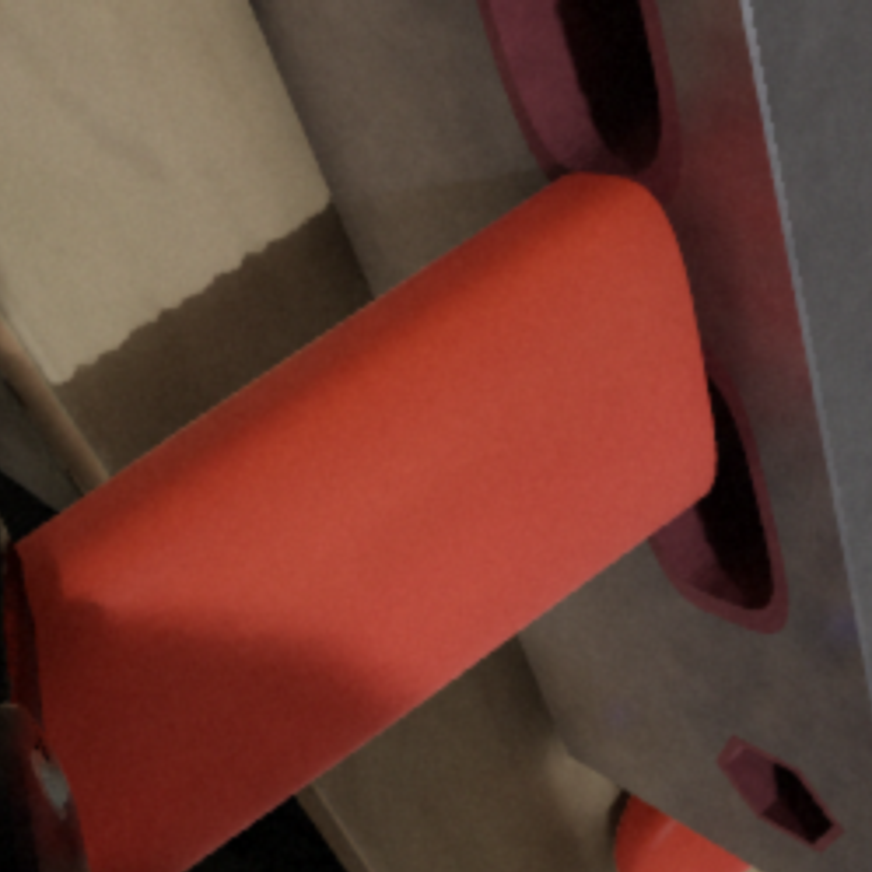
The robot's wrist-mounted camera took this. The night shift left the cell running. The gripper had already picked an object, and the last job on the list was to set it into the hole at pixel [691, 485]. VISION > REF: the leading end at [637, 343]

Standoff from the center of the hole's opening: 4.4 mm
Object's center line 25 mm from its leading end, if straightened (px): [475, 478]
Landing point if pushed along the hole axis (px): [664, 321]
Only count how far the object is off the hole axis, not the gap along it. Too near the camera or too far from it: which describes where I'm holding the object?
Too near the camera.
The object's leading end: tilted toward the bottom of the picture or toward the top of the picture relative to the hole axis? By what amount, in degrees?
4 degrees down
